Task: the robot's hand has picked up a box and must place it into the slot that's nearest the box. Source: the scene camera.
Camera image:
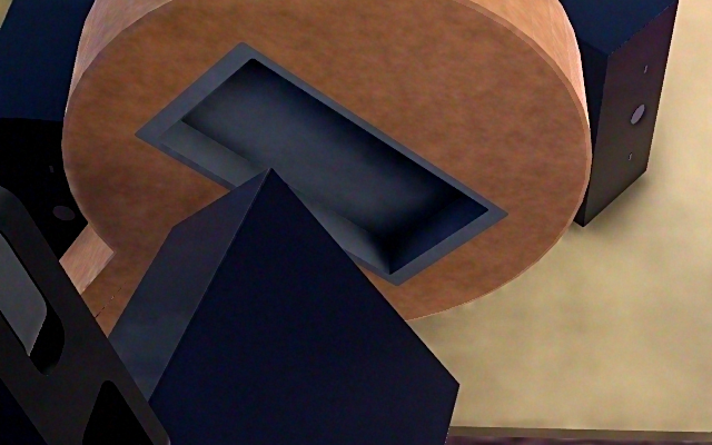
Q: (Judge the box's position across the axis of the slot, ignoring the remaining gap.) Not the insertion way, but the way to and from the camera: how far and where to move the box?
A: 18.7 mm closer to the camera
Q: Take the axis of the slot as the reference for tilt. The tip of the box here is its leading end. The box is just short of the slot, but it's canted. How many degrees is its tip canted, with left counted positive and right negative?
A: -13°
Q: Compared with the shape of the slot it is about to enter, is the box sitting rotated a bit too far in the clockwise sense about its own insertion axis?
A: Yes
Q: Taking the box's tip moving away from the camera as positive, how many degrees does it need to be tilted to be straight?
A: -15°
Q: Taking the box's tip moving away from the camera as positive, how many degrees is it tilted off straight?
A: 15°
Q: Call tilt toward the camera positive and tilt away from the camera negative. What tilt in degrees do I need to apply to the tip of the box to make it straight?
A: +15°
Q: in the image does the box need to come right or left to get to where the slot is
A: right
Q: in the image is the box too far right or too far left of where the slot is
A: too far left
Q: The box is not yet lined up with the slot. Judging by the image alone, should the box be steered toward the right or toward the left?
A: Toward the right
